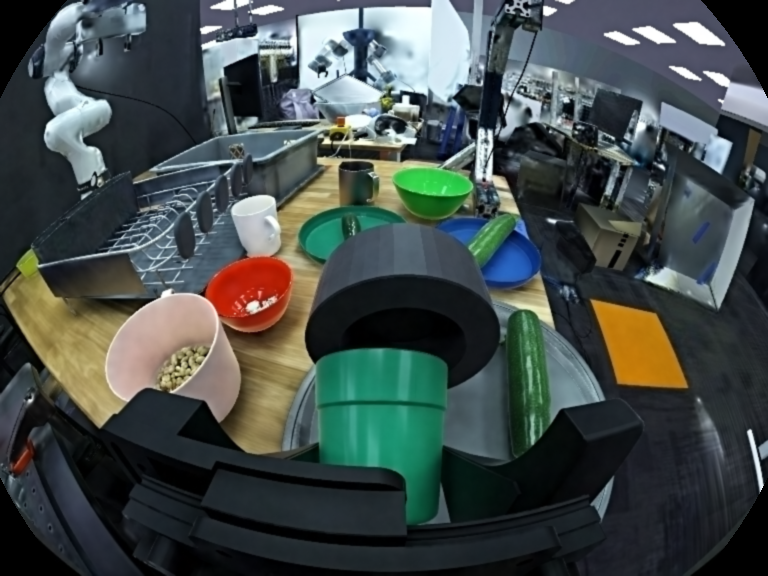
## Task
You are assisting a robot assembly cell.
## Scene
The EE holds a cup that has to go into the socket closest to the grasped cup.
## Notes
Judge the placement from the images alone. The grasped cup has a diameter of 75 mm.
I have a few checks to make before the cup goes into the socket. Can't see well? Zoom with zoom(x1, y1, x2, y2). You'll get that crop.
zoom(250, 240, 560, 550)
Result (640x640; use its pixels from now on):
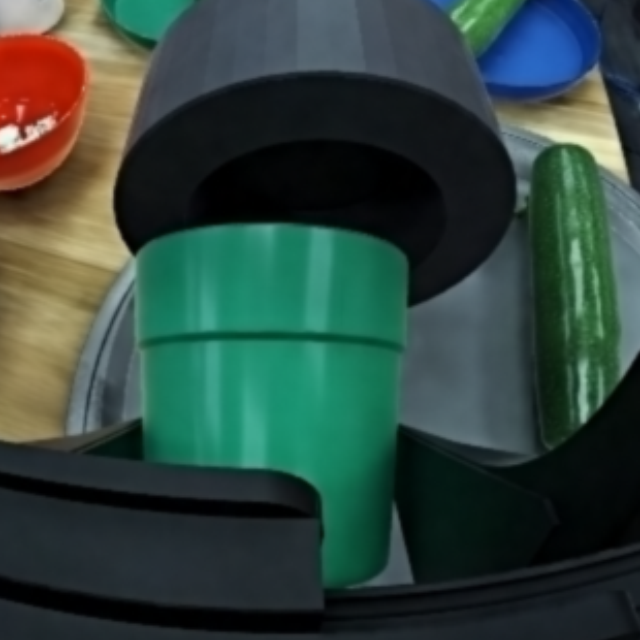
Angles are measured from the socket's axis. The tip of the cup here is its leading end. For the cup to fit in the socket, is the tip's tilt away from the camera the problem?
No
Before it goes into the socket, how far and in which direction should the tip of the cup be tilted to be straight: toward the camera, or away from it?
16° away from the camera
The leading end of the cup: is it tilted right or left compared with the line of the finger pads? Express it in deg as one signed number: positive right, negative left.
-1
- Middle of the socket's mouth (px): (316, 232)
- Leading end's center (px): (271, 269)
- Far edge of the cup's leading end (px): (275, 301)
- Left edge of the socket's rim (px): (185, 231)
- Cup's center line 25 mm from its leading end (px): (270, 358)
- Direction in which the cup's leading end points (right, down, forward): [0.01, -0.84, 0.54]
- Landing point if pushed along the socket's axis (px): (272, 235)
